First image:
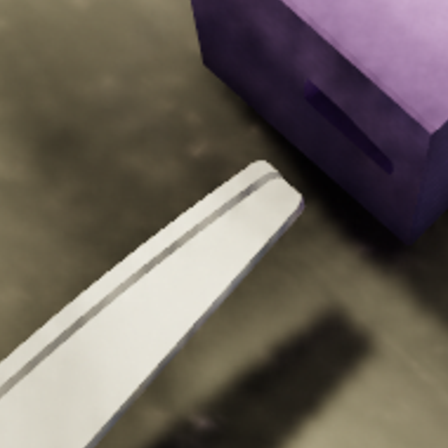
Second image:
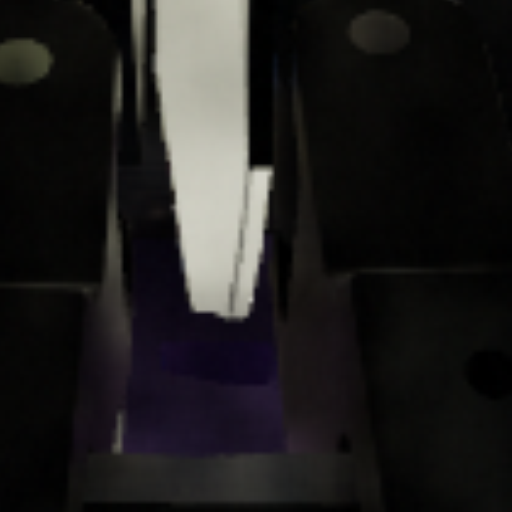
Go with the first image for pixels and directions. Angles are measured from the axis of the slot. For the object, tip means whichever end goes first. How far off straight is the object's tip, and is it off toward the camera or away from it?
4°, toward the camera
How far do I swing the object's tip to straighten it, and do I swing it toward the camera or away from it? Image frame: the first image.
4°, away from the camera
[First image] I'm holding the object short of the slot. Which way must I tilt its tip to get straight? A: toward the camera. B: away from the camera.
B
